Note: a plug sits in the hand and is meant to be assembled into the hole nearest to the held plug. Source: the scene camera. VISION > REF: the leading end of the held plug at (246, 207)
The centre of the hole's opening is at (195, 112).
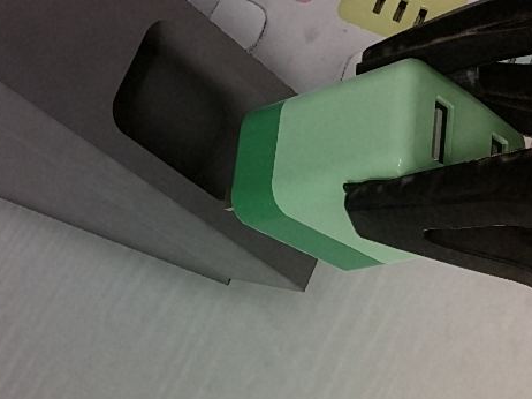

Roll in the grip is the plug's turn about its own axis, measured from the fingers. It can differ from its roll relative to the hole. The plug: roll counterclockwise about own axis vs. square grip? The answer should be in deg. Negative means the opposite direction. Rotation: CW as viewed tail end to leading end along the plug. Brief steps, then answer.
Across its leading end, its midline runs from (244, 220) to (248, 194)
Square in the fingers, that would run from (244, 220) to (248, 195)
So it's rolled about 2° counterclockwise
So: +2

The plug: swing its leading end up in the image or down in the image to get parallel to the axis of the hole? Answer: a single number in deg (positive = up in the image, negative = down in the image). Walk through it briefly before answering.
Leading end at (246, 207)
50 mm back along its center line: (422, 162)
If it were straight, that would be at (411, 227)
The difference has a component of 65.5 px up in the image
At about 5.1 px/mm, that's 65.5 / 5.1 = 12.8 mm
Its tail end leans asin(12.8 / 50) = 15° that way, so its leading end points down in the image
So: +15

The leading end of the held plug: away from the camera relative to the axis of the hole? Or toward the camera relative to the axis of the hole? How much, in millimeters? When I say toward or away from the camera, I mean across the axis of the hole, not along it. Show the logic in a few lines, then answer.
Leading end at (246, 207), hole at (195, 112)
Gap along the axis ≈ 27.8 mm
Pushed straight in, it lands at (172, 199)
Its miss has a component of 17.2 px toward the camera
Scale that way ≈ 3.26 px/mm
Offset = 17.2 / 3.26 = 5.3 mm
So: toward, 5.3 mm

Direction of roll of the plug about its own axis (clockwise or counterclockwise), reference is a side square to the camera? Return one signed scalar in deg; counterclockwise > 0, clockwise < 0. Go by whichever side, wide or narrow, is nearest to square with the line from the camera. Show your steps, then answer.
Across its leading end, its midline runs from (244, 220) to (248, 194)
Square to the camera, that would run from (250, 221) to (243, 194)
So it's rolled about 30° clockwise
So: -30

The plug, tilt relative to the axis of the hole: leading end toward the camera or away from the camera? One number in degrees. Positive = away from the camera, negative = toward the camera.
-4

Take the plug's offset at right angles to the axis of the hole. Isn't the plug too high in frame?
No

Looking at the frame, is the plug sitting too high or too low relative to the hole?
Too low

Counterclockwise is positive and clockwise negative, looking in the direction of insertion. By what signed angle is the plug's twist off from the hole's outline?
+8°
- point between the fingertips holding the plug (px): (364, 140)
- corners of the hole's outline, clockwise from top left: (157, 8), (277, 107), (231, 209), (103, 119)
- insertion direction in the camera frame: [-0.65, -0.12, 0.75]
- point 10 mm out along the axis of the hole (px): (221, 113)
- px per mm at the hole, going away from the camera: 3.2
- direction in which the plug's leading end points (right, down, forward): [-0.70, 0.14, 0.70]
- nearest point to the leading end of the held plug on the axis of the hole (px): (271, 115)
